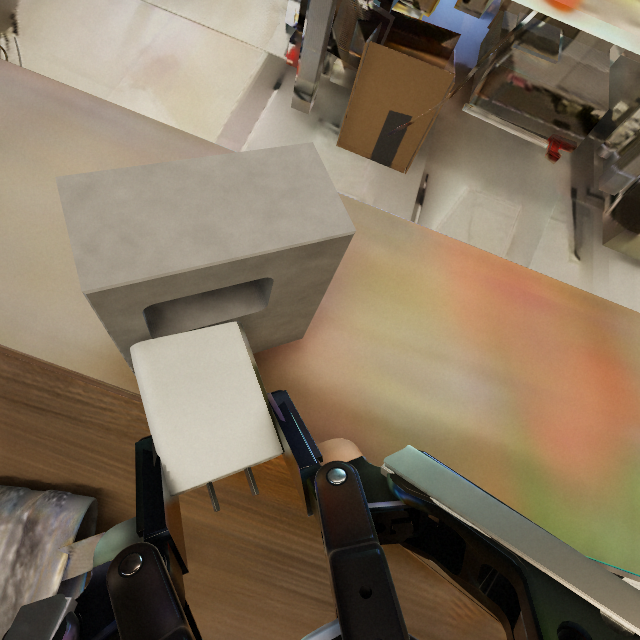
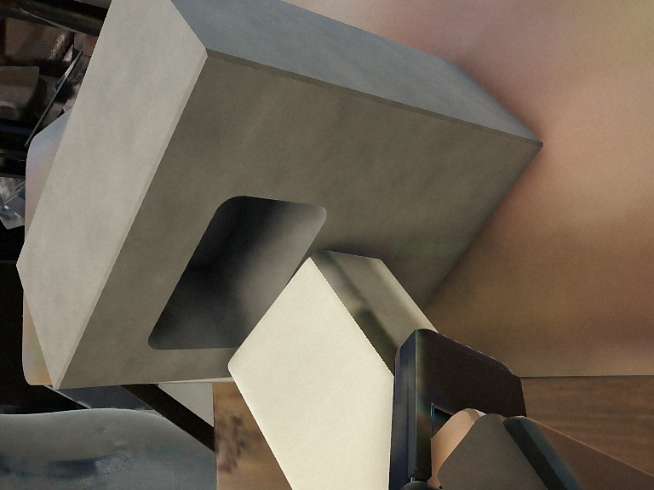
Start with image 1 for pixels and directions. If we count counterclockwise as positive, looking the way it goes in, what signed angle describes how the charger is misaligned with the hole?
-5.6°
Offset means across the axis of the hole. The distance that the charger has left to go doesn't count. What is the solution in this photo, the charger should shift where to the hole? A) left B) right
B
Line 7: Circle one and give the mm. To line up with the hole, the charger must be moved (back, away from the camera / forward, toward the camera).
Forward, toward the camera, 21.3 mm
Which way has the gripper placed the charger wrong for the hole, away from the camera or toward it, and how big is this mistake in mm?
Away from the camera, 21.3 mm.
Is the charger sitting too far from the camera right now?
Yes
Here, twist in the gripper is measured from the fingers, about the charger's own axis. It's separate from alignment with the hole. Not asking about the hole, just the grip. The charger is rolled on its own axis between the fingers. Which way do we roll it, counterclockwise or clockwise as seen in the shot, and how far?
Counterclockwise, 9.0°
